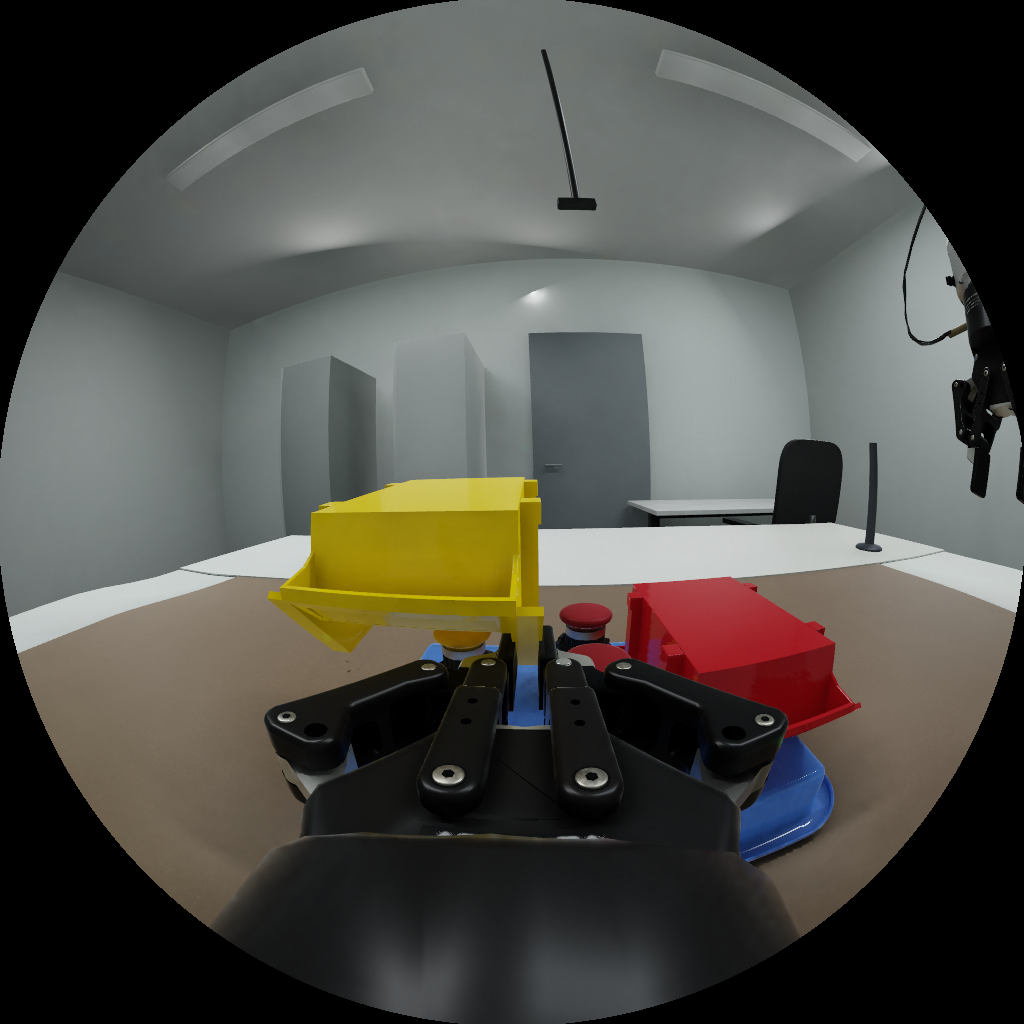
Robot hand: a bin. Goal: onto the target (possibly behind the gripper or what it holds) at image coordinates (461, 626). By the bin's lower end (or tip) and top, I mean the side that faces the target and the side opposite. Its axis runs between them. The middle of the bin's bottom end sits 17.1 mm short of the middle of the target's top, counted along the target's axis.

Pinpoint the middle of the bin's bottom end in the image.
[455, 602]
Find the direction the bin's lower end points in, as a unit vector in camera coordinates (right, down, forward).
[0.02, 0.98, 0.19]
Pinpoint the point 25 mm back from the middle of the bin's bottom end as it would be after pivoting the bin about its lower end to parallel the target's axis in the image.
[453, 567]
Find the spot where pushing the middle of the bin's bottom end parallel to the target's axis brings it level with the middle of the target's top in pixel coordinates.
[457, 625]
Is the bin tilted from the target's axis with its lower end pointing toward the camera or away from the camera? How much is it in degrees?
4° away
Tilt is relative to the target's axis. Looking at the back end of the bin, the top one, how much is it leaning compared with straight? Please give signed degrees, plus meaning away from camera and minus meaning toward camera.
-4°
